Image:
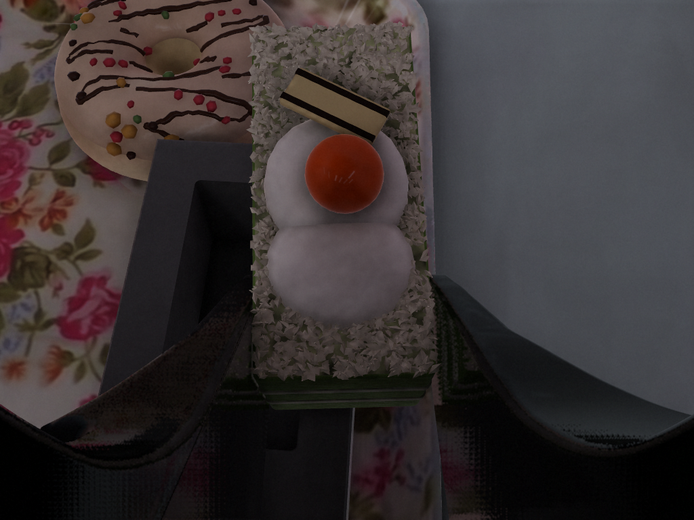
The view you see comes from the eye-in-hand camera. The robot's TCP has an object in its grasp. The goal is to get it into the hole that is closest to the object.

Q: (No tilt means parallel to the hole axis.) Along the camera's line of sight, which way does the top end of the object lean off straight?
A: Toward the camera
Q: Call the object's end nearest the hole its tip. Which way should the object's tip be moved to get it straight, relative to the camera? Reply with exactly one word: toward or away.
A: toward
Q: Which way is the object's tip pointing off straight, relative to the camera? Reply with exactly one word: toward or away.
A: away
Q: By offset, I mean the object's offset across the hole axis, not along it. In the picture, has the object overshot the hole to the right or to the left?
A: It has overshot to the right.
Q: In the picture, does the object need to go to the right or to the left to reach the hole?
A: It needs to go to the left.
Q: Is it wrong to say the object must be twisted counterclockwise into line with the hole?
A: Yes
